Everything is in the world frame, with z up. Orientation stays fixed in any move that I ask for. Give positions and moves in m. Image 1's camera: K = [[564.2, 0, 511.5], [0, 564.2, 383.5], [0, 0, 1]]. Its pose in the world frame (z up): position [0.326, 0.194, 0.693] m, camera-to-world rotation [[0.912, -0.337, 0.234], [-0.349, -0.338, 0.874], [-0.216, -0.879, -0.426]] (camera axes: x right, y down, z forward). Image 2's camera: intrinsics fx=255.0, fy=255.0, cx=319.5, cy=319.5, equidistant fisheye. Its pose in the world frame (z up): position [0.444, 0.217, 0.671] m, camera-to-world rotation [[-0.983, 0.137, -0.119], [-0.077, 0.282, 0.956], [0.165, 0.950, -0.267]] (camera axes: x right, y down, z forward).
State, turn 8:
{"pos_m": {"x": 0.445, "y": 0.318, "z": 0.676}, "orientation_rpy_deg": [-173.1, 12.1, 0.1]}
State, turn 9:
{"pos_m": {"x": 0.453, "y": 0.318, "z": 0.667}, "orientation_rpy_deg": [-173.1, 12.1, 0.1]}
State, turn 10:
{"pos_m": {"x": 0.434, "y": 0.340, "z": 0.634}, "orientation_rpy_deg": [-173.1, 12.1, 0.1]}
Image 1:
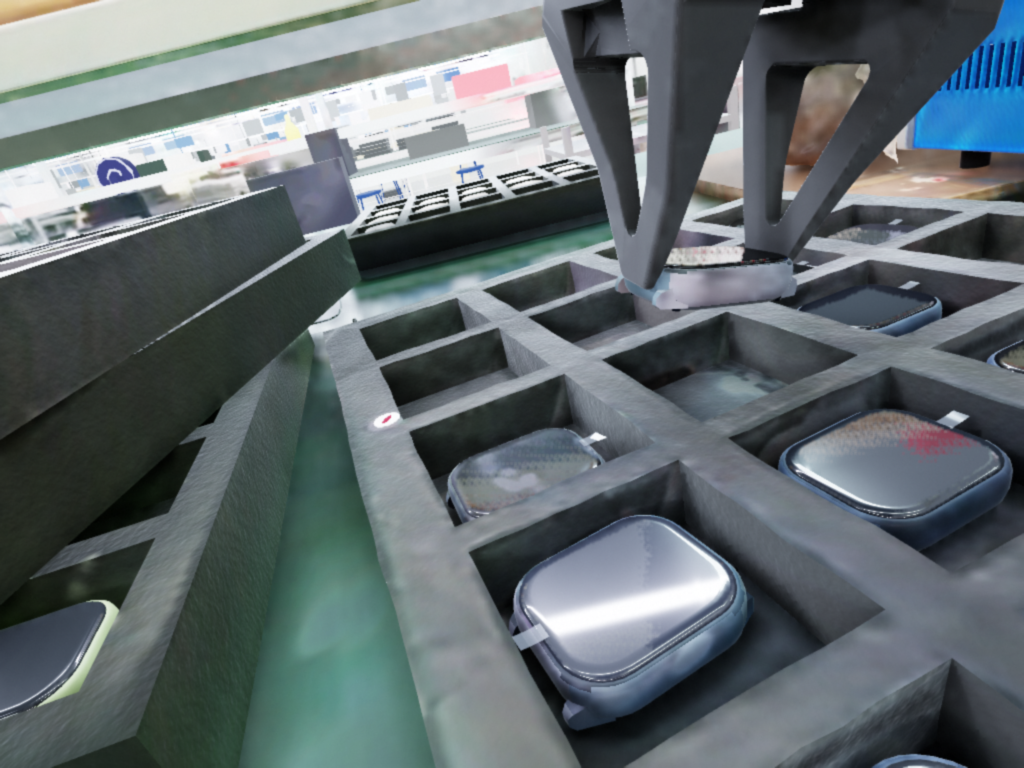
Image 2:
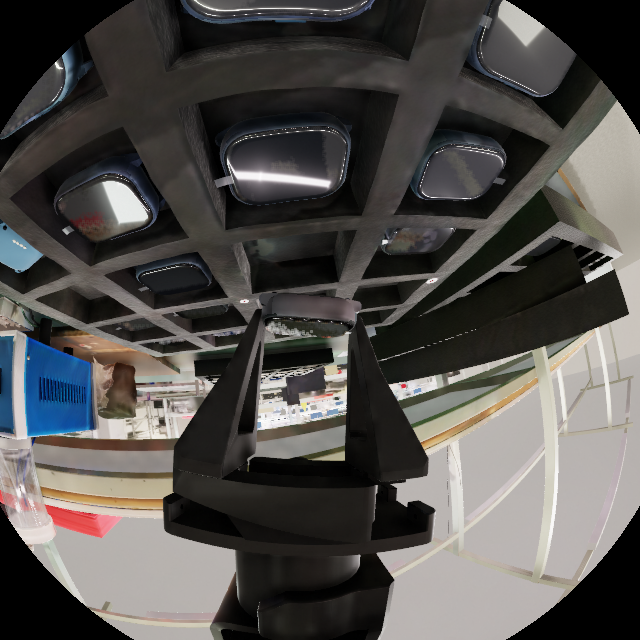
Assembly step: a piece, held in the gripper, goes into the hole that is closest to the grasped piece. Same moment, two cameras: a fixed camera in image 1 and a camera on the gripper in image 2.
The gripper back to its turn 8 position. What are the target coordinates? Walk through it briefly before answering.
Now at {"x": 0.434, "y": 0.340, "z": 0.634}
Move by {"x": 0.011, "y": -0.022, "z": 0.042}
x: 0.434 + 0.011 = 0.445
y: 0.340 - 0.022 = 0.318
z: 0.634 + 0.042 = 0.676
Final answer: {"x": 0.445, "y": 0.318, "z": 0.676}
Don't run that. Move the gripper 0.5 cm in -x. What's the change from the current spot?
{"x": -0.005, "y": 0.000, "z": 0.000}
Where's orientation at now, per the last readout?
[-173.1, 12.1, 0.1]
